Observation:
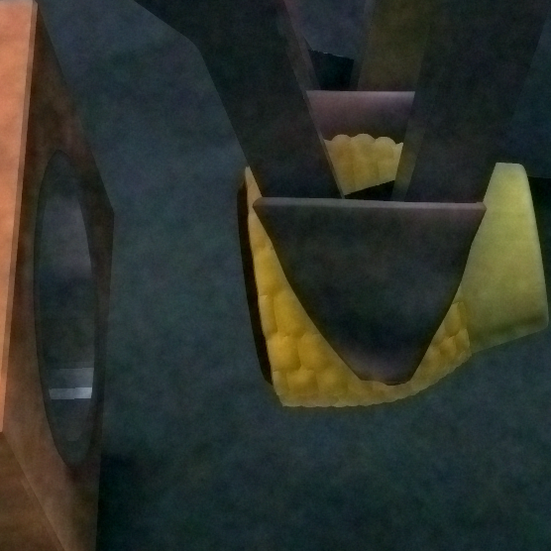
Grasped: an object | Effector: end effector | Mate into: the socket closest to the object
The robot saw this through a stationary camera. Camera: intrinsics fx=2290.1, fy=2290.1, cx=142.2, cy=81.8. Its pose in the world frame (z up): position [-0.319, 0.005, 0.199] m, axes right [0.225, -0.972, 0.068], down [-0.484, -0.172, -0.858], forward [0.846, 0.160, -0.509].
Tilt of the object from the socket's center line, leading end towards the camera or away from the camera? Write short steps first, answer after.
If it were straight, the object would be seen about 83° from end-on
It's seen about 86° from end-on
Its back end leans 86 - 83 = 3° away from the camera, so its leading end points towards the camera
=> towards
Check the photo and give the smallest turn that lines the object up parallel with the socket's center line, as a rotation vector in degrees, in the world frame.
[3, -1, -5]
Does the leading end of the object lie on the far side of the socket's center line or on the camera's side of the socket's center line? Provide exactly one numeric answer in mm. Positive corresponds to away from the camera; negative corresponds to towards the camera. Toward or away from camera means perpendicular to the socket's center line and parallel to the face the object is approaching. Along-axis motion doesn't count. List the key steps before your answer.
Leading end at [252, 283], socket at [68, 307]
Gap along the axis ≈ 27.1 mm
Pushed straight in, it lands at [59, 293]
Its miss has a component of 8.3 px towards the camera
Scale that way ≈ 1.48 px/mm
Offset = 8.3 / 1.48 = 5.6 mm
=> -5.6
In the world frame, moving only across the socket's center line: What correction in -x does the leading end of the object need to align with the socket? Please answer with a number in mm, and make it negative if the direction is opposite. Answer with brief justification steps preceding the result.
Move down in the image ≈ 2.1 mm, along [-0.55, -0.23, -0.80]
Move away from the camera ≈ 5.6 mm, along [0.83, -0.03, -0.56]
x: 2.1 × -0.55 + 5.6 × 0.83 = 3.5 mm
=> -3.5
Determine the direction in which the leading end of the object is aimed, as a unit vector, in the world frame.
[-0.20, 0.95, -0.25]
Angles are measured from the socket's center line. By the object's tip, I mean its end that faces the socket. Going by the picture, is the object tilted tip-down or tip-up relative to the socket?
tip-down
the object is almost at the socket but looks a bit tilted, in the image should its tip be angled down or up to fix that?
its tip should be angled up.
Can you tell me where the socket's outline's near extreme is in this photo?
[39, 309]
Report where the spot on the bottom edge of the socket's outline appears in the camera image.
[74, 441]
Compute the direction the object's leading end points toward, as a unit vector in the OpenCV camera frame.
[-0.98, 0.15, 0.11]
